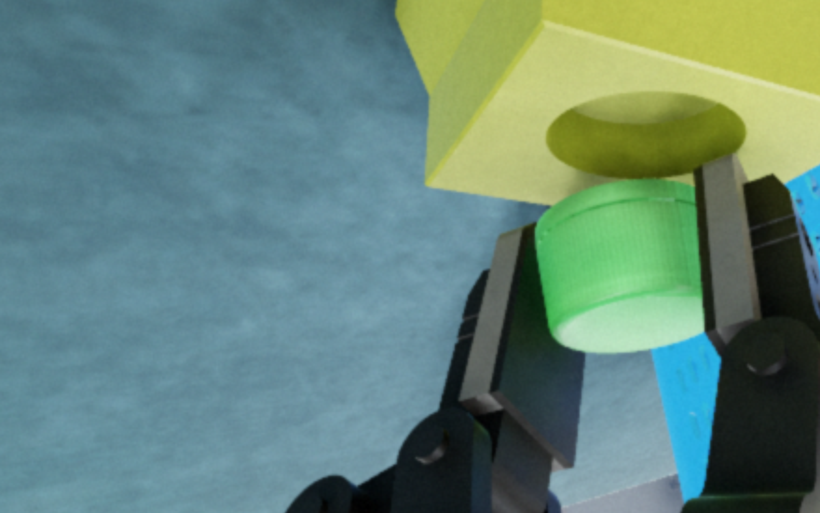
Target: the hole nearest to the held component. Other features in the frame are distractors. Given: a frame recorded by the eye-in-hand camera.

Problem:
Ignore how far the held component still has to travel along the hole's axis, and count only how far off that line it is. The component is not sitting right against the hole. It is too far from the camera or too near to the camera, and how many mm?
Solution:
Too far from the camera, by 10 mm.

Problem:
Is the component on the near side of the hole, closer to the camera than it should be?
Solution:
No

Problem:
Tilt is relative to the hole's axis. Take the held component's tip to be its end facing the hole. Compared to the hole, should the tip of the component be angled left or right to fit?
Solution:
Right.

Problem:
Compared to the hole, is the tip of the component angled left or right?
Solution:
Left.

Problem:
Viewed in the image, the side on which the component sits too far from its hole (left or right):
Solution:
Left

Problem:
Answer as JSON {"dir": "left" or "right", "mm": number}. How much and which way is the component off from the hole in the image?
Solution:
{"dir": "left", "mm": 4}

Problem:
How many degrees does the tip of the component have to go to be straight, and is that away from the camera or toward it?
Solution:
7°, toward the camera

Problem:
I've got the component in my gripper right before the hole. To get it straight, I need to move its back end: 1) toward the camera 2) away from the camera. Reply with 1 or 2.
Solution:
2

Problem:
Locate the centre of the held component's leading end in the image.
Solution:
[625, 223]

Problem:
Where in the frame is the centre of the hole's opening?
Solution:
[646, 140]

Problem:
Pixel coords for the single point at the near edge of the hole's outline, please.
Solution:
[646, 91]

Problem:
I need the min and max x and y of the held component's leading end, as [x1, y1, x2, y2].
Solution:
[534, 177, 714, 261]

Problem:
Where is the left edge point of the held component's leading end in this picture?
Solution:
[535, 236]

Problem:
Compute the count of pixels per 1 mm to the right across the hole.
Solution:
6.2

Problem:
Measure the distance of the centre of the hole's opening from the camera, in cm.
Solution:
12.4 cm

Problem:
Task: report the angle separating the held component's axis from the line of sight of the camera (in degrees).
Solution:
64°

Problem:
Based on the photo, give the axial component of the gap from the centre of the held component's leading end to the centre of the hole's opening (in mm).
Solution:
10 mm

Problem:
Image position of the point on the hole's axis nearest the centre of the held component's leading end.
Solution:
[648, 201]

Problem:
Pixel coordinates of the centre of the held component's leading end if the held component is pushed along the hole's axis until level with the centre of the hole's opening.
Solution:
[623, 167]
